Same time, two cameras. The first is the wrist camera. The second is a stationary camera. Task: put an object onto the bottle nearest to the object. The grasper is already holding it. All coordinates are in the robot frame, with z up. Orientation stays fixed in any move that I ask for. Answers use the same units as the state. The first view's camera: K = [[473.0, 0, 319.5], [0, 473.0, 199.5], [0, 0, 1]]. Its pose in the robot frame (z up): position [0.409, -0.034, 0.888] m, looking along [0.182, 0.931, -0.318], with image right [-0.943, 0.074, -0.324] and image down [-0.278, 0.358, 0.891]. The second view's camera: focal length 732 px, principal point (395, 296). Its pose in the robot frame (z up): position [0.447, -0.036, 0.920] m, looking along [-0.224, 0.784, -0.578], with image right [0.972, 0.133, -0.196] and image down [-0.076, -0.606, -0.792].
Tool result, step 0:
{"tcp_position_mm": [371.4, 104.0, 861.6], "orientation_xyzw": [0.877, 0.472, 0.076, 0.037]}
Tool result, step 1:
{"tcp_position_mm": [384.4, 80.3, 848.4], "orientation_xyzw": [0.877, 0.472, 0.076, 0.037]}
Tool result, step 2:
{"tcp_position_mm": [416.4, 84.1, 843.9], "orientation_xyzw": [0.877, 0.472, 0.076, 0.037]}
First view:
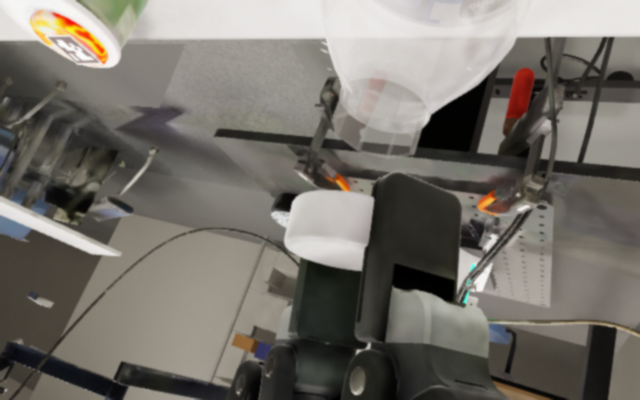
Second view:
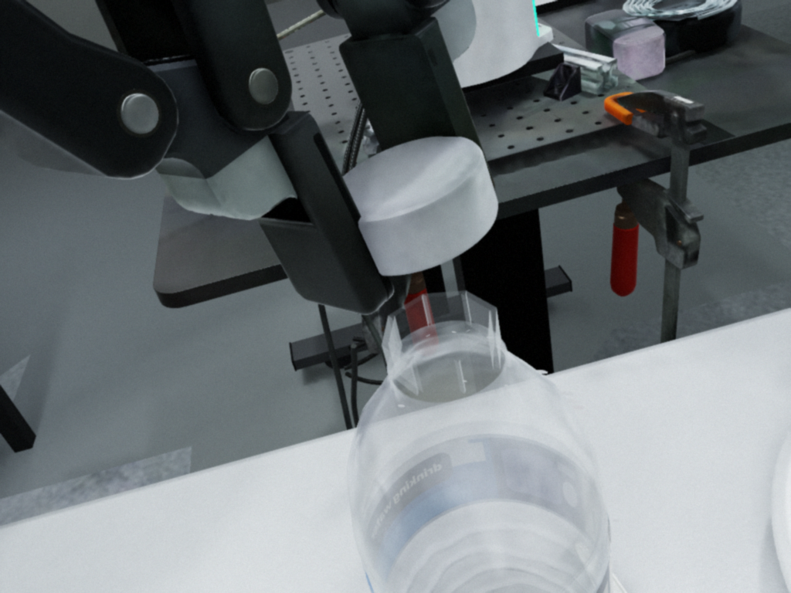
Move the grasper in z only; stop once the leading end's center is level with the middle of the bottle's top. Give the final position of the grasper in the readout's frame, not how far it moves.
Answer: [416.4, 84.1, 822.8]
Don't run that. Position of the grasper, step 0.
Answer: [371.4, 104.0, 861.6]
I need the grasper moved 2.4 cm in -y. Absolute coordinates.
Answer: [416.4, 60.1, 843.9]
